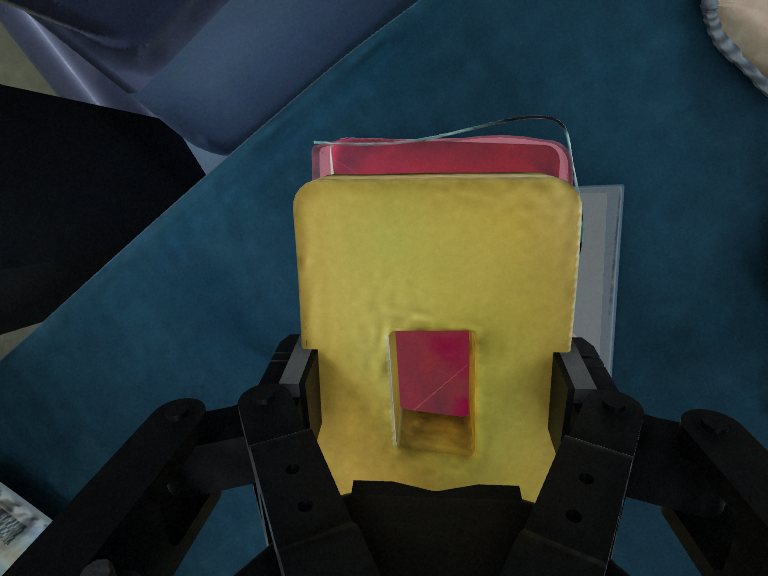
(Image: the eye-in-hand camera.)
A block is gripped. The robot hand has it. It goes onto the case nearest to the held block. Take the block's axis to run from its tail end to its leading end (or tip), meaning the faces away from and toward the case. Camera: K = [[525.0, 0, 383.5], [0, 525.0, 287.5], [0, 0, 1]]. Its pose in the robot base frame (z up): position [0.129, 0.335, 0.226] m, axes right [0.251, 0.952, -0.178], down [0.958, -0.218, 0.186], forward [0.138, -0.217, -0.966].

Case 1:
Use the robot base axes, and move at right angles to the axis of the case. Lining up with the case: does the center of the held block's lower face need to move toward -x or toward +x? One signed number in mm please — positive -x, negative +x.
5.2
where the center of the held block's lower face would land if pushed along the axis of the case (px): (435, 346)
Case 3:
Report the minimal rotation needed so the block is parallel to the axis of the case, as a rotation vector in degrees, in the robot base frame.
[4, -6, 0]
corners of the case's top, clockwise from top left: (308, 138), (577, 130), (556, 514), (321, 492)
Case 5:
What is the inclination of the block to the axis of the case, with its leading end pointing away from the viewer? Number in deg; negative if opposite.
-3
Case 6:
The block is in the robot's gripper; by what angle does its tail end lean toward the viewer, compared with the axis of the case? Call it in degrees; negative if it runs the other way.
-3
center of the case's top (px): (435, 330)
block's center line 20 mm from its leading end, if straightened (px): (425, 378)
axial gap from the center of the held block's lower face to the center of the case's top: 10.6 mm
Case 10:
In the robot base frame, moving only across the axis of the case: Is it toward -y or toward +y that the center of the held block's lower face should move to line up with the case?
+y
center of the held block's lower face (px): (432, 356)
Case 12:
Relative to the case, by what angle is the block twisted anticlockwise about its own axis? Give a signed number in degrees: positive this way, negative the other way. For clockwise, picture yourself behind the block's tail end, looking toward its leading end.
0
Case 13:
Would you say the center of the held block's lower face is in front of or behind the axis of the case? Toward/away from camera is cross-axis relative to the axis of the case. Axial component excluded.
behind
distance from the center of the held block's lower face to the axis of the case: 5.4 mm
